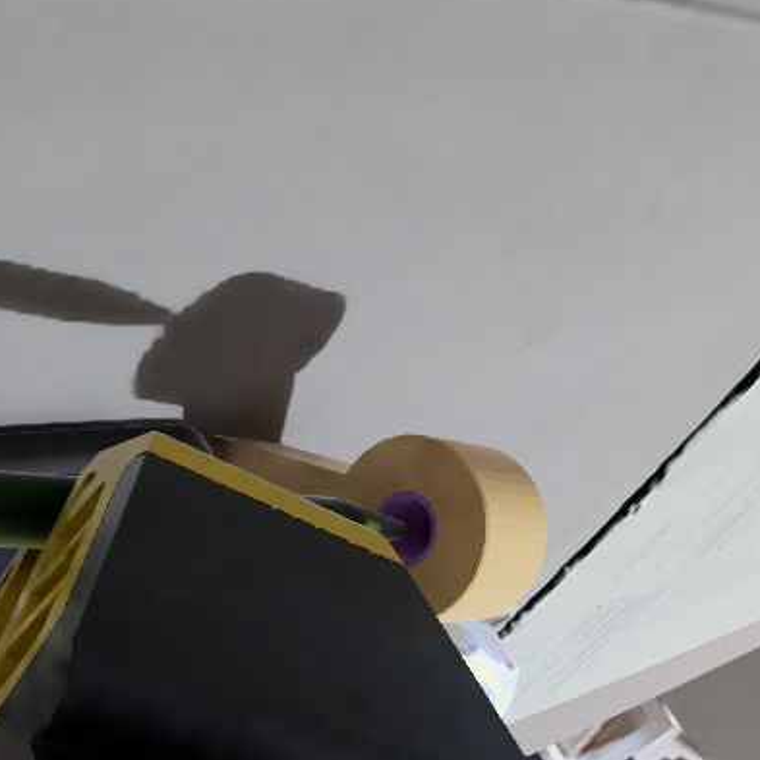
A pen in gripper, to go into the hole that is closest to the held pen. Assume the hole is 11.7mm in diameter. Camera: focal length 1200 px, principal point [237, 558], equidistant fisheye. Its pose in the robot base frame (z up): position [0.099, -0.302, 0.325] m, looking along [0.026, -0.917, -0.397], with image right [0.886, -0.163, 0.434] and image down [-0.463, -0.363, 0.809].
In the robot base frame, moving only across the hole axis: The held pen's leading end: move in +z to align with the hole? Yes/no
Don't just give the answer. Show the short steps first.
Move down in the image ≈ -0.2 mm, along [-0.51, -0.38, 0.77]
Move away from the camera ≈ 3.7 mm, along [-0.62, -0.46, -0.64]
z: -0.2 × 0.77 + 3.7 × -0.64 = -2.5 mm
=> no

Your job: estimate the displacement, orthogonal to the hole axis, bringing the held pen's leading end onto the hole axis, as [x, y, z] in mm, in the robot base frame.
[-2.2, -1.6, -2.5]

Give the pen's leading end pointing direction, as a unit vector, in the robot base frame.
[0.61, -0.79, 0.01]

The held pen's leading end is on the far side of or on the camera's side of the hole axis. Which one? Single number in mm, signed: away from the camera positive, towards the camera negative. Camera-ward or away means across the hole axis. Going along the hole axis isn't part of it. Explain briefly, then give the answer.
Leading end at [402, 530], hole at [404, 529]
Gap along the axis ≈ 6.1 mm
Pushed straight in, it lands at [421, 531]
Its miss has a component of 16.8 px towards the camera
Scale that way ≈ 4.54 px/mm
Offset = 16.8 / 4.54 = 3.7 mm
=> -3.7

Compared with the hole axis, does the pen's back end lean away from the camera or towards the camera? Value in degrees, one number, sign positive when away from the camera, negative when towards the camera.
1

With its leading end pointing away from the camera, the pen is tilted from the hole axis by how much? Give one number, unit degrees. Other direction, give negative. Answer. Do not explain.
-1
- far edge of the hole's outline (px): [378, 527]
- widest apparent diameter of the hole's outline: 64 px
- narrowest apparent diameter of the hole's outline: 52 px
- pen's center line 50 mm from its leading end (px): [210, 520]
